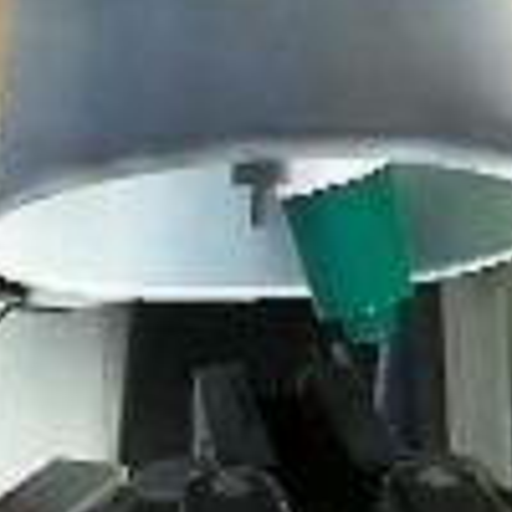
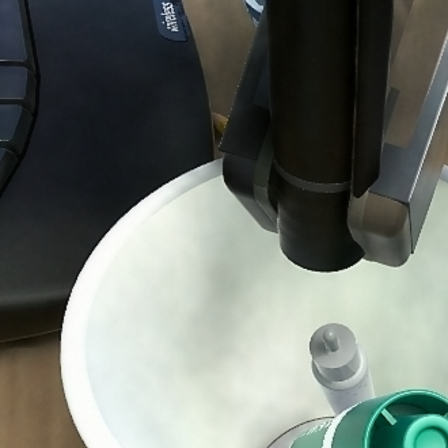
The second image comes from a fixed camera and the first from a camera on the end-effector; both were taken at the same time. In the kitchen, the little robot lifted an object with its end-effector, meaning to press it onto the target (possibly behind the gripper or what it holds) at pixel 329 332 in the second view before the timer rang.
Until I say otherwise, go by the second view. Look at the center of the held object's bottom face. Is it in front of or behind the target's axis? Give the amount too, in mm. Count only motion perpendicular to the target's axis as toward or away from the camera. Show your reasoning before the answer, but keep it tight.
The second view: leading end at [324, 240], target at [329, 332]
The first view: leading end at [265, 401], target at [259, 229]
Let g be the gap along the axis, d the offset away from the second view's camera, and s the offset to the right in the second view
s ≈ -0.7 mm
In the second view it looks 12.7 mm out along the axis: 0.57 g + 0.82 d = 12.7
In the first view it looks 26.4 mm out along the axis: 0.97 g - 0.22 d - 0.04 s = 26.4
Solving: g = 26.5 mm, d = -2.9 mm
Answer: in front, 2.9 mm

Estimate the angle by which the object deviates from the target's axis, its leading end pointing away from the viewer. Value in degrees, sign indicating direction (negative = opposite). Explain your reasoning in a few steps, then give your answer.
If it were straight, the object would be seen about 43° from end-on
It's seen about 46° from end-on
Its rear end leans 46 - 43 = 3° away from the viewer, so its leading end points toward the viewer
Answer: -3

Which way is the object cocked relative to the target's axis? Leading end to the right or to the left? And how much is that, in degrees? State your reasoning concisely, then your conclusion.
Leading end at [324, 240]
20 mm back along its center line: [325, 106]
If it were straight, that would be at [322, 111]
The difference has a component of 2.6 px to the right
At about 9.17 px/mm, that's 2.6 / 9.17 = 0.3 mm
Its rear end leans asin(0.3 / 20) = 1° that way, so its leading end points to the left
Answer: left, 1°
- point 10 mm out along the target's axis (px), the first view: [261, 293]
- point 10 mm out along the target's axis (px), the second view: [329, 297]
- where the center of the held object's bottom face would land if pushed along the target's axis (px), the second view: [325, 346]
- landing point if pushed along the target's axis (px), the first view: [258, 234]
